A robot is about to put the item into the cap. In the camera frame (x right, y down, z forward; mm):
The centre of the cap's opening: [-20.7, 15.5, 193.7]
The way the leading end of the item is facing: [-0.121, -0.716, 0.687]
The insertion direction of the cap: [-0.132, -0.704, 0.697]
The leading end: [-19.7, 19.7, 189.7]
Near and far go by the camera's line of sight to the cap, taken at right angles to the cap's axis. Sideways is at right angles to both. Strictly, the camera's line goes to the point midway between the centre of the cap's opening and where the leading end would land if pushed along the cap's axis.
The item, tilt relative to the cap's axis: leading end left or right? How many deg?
1° right
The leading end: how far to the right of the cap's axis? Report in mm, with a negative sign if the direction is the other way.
0.2
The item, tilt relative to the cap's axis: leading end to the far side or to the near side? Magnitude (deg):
1° to the near side
